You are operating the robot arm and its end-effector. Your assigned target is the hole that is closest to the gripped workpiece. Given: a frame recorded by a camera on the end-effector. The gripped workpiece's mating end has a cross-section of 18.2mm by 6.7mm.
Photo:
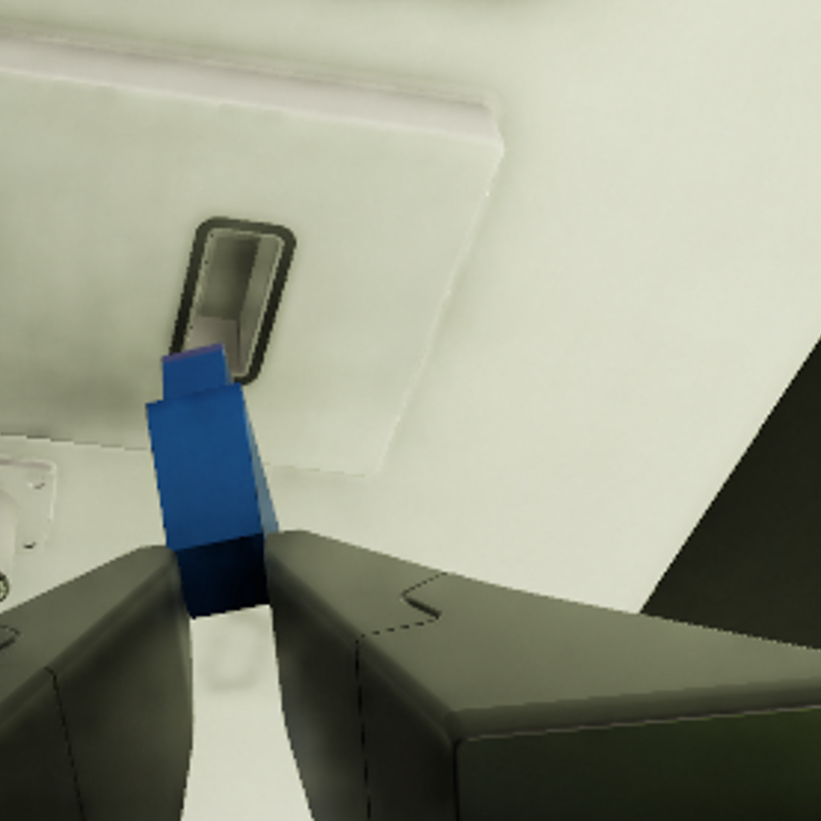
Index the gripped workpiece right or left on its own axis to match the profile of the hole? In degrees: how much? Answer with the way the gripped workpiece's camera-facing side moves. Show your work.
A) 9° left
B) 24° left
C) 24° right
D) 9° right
Across its leading end, its midline runs from (181, 421) to (240, 408)
Matched to the hole, that would run from (181, 411) to (240, 418)
So it's rolled about 24° left
Answer: C
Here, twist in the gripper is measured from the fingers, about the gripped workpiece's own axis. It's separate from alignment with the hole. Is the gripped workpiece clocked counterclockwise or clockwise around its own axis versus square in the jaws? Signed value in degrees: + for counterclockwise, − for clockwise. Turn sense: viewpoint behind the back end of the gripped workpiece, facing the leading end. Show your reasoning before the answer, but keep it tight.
Across its leading end, its midline runs from (181, 421) to (240, 408)
Square in the fingers, that would run from (180, 418) to (241, 411)
So it's rolled about 7° counterclockwise
Answer: 7
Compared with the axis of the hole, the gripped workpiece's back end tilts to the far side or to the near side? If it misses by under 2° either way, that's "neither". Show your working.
If it were straight, the gripped workpiece would be seen about 41° from end-on
It's seen about 37° from end-on
Its back end leans 41 - 37 = 4° to the near side, so its leading end points to the far side
Answer: Near side
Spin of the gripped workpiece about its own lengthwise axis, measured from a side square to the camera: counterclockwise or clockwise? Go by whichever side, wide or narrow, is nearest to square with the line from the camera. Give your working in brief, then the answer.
Across its leading end, its midline runs from (181, 421) to (240, 408)
Square to the camera, that would run from (180, 417) to (241, 412)
So it's rolled about 9° counterclockwise
Answer: Counterclockwise
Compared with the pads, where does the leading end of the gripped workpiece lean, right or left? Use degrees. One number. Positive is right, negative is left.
-1
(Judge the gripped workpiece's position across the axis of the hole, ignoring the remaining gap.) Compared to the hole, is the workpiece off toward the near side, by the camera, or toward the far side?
Toward the far side, 4.0 mm.
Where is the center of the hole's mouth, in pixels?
(229, 306)
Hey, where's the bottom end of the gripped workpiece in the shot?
(210, 414)
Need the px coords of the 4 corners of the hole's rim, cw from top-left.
(213, 231), (280, 240), (243, 375), (181, 367)
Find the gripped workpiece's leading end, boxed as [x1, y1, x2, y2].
[161, 342, 257, 481]
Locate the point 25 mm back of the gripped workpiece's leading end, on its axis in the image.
(225, 571)
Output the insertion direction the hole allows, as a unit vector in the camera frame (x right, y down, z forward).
[0.03, -0.72, 0.69]
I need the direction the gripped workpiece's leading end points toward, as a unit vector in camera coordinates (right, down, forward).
[0.00, -0.67, 0.74]
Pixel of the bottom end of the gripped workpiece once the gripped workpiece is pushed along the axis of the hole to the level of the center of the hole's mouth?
(207, 335)
